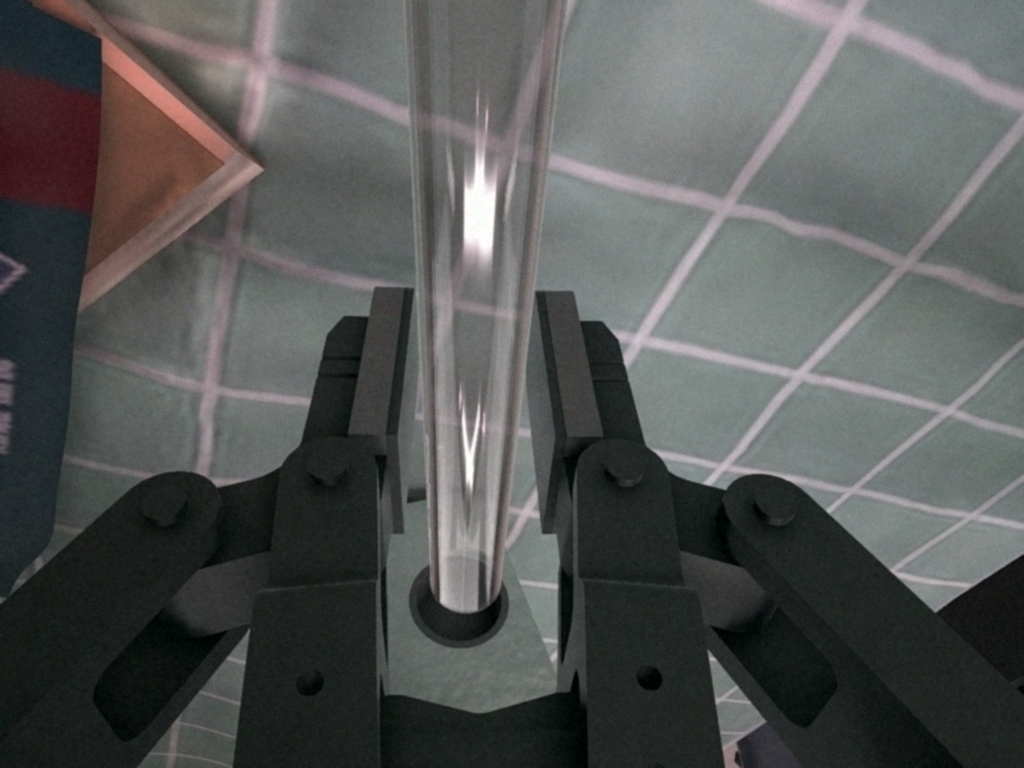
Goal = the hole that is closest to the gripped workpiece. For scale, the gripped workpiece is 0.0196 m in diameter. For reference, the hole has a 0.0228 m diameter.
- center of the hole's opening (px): [459, 600]
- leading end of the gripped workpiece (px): [465, 580]
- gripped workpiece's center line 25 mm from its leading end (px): [467, 534]
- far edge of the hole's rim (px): [467, 563]
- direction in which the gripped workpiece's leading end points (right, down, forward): [-0.06, 0.64, 0.76]
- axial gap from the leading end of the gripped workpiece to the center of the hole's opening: 2.7 mm
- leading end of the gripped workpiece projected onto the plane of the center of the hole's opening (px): [464, 584]
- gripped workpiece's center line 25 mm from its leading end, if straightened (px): [477, 528]
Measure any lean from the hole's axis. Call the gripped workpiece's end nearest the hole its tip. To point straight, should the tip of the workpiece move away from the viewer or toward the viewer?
toward
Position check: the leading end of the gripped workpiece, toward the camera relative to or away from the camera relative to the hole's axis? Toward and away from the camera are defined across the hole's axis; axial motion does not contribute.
away
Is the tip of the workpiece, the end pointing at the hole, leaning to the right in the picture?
Yes
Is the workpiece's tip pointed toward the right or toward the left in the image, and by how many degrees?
Toward the right, 5°
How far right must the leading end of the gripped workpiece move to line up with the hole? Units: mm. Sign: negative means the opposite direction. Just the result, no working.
-0.5
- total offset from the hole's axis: 4.8 mm
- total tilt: 7°
